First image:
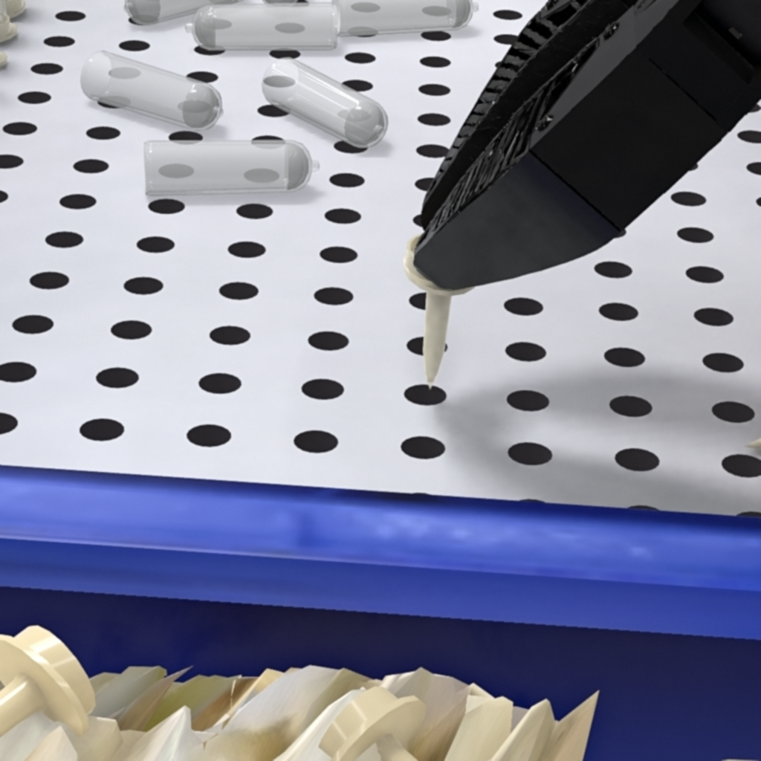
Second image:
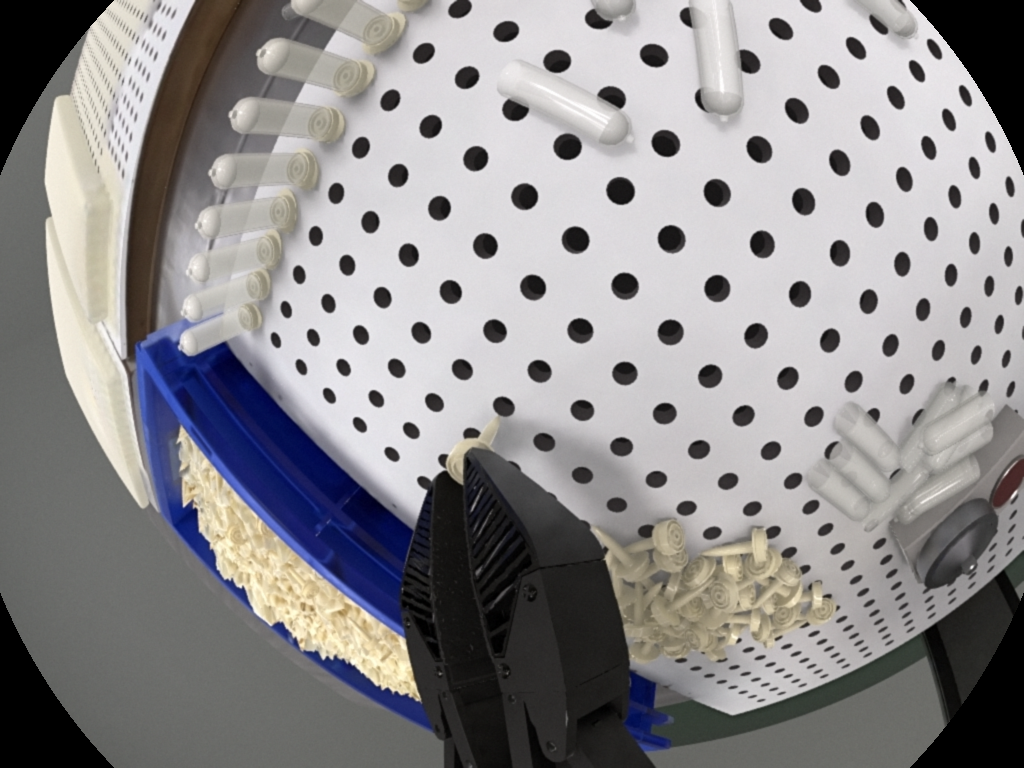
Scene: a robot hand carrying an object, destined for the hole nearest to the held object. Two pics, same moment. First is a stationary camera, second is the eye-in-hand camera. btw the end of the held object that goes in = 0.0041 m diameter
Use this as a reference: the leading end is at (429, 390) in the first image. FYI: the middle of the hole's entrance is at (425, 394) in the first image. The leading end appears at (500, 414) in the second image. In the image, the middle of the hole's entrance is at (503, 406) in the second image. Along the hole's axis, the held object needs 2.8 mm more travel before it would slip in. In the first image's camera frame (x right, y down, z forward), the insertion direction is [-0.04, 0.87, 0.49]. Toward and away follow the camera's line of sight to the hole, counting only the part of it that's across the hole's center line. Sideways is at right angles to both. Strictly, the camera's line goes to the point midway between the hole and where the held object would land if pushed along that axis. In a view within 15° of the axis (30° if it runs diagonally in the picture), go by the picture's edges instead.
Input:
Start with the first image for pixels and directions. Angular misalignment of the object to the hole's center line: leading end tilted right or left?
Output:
left
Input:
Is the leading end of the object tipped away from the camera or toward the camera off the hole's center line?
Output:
away
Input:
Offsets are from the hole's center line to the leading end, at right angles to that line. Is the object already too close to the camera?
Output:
Yes
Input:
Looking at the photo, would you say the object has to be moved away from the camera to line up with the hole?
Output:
Yes
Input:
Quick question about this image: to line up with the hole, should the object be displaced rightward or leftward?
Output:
It should be displaced leftward.
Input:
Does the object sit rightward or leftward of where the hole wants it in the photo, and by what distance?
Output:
Rightward, 1.0 mm
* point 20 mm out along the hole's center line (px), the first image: (429, 320)
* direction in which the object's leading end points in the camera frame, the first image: [-0.07, 0.85, 0.53]
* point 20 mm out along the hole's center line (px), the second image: (488, 430)
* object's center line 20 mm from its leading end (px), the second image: (484, 441)
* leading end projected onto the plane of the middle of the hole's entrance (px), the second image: (502, 411)
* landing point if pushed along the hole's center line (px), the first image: (429, 400)
